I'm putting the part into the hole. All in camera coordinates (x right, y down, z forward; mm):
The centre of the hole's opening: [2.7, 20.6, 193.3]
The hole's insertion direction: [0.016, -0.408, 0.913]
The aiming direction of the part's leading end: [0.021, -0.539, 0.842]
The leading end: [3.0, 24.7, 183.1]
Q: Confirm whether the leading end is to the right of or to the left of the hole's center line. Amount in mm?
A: Right, 1 mm

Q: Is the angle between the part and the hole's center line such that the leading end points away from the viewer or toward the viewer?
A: Toward

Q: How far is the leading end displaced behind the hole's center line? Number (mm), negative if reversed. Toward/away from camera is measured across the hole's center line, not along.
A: 0
